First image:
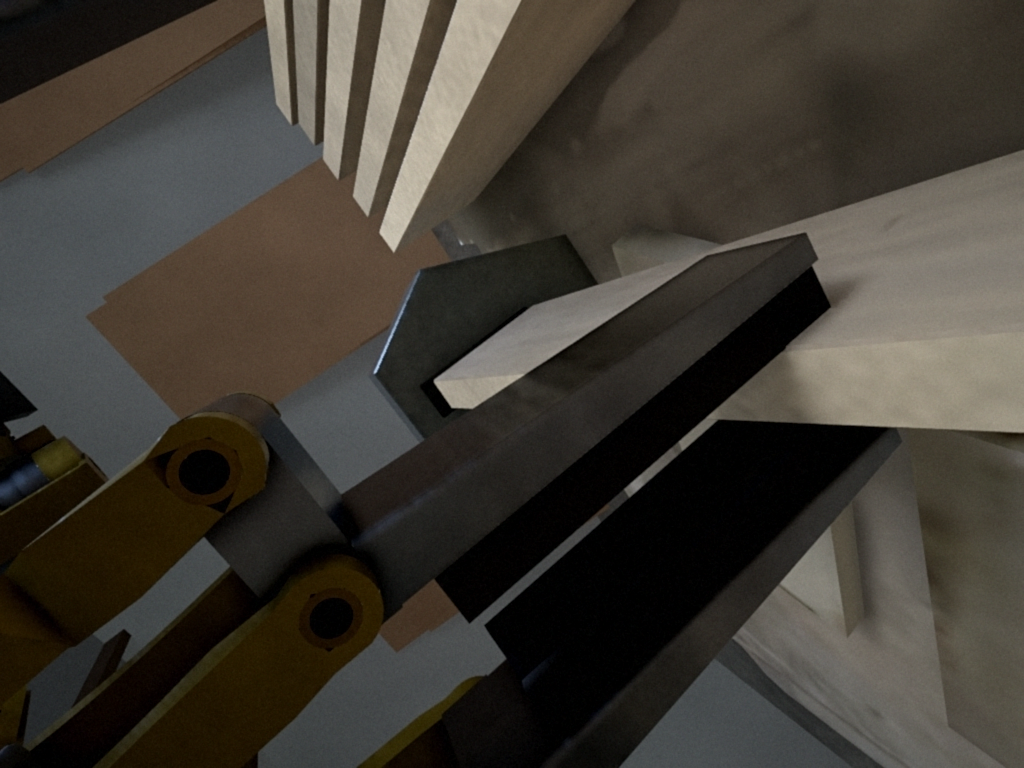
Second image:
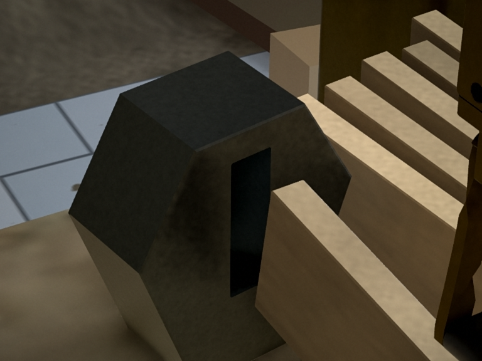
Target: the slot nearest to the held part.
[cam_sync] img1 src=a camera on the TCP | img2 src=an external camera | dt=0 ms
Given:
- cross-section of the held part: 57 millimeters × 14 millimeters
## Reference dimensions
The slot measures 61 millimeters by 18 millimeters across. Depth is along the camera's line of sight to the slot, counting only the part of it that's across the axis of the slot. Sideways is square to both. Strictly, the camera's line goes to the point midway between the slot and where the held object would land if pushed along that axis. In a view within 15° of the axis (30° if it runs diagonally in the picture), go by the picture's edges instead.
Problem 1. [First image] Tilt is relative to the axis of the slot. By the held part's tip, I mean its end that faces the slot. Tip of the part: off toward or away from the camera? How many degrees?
Toward, 9°
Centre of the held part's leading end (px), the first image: (494, 354)
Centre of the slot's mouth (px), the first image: (485, 360)
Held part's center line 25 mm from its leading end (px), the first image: (521, 350)
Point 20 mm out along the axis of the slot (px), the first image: (498, 358)
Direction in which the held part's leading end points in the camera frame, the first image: [-0.44, 0.02, 0.90]
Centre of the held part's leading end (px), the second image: (277, 243)
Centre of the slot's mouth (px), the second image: (250, 223)
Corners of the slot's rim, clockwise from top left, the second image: (231, 163), (271, 146), (268, 280), (230, 298)
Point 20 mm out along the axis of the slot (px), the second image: (284, 250)
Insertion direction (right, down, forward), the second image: [-0.61, -0.46, 0.64]
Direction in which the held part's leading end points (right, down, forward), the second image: [-0.54, -0.59, 0.60]
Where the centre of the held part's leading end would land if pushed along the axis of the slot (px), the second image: (253, 224)
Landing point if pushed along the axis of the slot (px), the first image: (485, 356)
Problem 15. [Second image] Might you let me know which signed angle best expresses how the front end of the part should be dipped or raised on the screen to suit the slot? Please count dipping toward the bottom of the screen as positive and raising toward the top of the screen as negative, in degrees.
+8°
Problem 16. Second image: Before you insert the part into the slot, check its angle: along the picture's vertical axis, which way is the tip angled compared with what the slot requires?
Up
